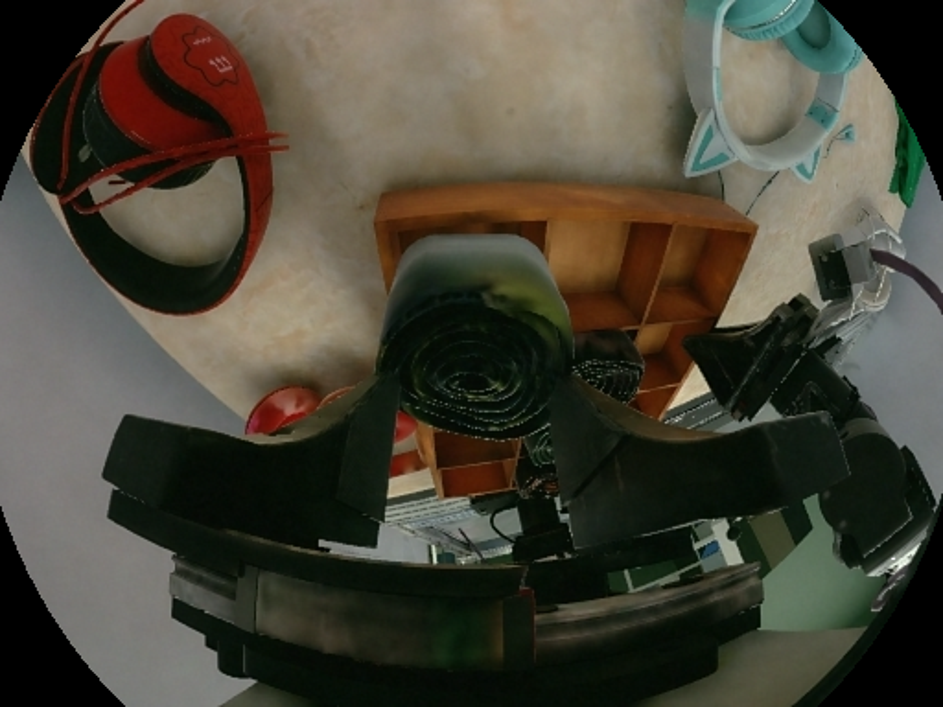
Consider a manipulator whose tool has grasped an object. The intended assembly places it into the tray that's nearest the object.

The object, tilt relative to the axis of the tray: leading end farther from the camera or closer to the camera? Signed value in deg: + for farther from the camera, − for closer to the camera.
4.0

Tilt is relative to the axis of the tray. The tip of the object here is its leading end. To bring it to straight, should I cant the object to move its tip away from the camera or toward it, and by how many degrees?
Tip toward the camera, 4.0°

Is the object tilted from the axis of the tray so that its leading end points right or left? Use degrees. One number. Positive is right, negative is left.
8.4

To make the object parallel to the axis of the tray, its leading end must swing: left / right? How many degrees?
8.4° left
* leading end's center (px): (472, 300)
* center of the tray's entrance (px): (471, 290)
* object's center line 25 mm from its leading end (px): (472, 329)
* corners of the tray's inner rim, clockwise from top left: (388, 232), (547, 220), (533, 336), (410, 350)
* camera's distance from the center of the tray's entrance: 19.3 cm
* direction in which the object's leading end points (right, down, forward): [0.01, -0.68, 0.74]
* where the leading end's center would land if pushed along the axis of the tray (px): (470, 291)
